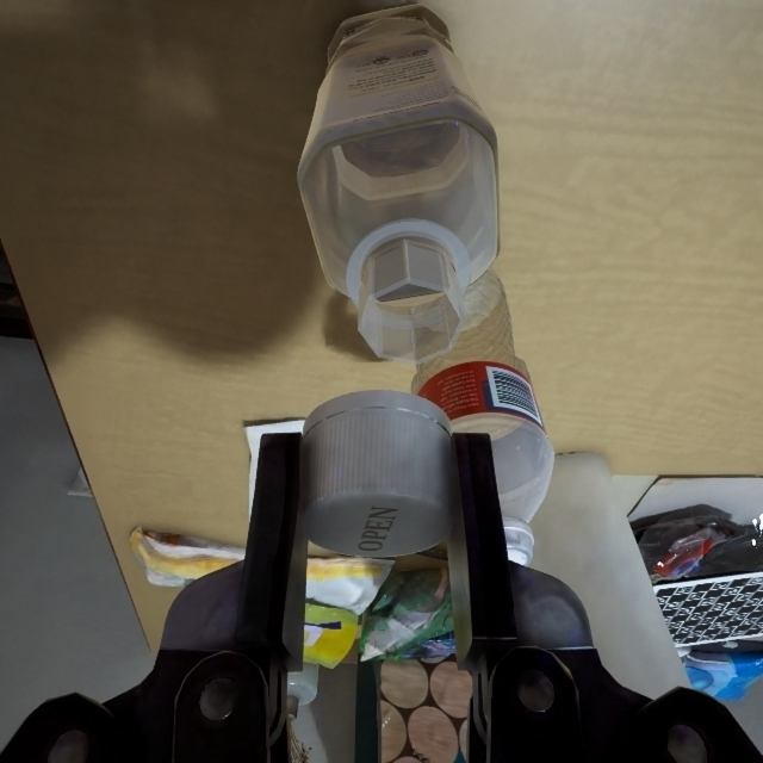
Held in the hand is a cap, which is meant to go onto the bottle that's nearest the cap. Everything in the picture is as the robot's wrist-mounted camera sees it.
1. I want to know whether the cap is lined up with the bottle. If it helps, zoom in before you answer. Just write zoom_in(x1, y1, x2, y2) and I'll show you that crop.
zoom_in(140, 190, 520, 570)
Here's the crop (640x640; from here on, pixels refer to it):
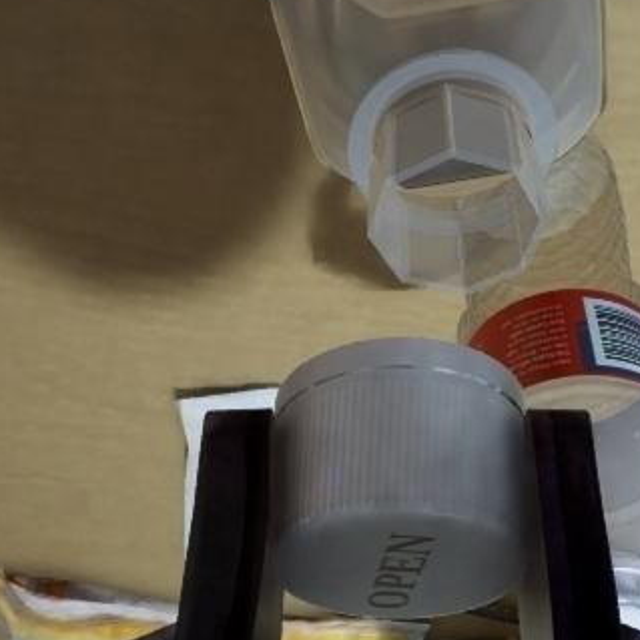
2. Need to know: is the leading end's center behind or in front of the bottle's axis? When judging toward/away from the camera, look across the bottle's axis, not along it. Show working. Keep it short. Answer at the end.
Leading end at (400, 411), bottle at (459, 226)
Gap along the axis ≈ 27.6 mm
Pushed straight on, it lands at (399, 269)
Its miss has a component of 40.1 px away from the viewer
Scale that way ≈ 5.46 px/mm
Offset = 40.1 / 5.46 = 7.3 mm
Final answer: Behind
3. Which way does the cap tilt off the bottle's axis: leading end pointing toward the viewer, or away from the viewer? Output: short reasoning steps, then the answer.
If it were straight, the cap would be seen about 49° from end-on
It's seen about 58° from end-on
Its tail end leans 58 - 49 = 9° away from the viewer, so its leading end points toward the viewer
Final answer: Toward
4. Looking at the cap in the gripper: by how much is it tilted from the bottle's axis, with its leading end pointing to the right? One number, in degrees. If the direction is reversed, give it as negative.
1
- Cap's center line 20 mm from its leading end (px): (400, 563)
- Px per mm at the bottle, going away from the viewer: 5.7
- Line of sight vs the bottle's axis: 37 degrees
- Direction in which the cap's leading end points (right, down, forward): [0.00, -0.79, 0.61]
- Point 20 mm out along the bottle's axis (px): (467, 324)
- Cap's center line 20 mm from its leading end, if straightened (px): (400, 549)
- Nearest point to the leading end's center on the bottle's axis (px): (470, 367)
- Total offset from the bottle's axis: 11.4 mm
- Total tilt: 9 degrees
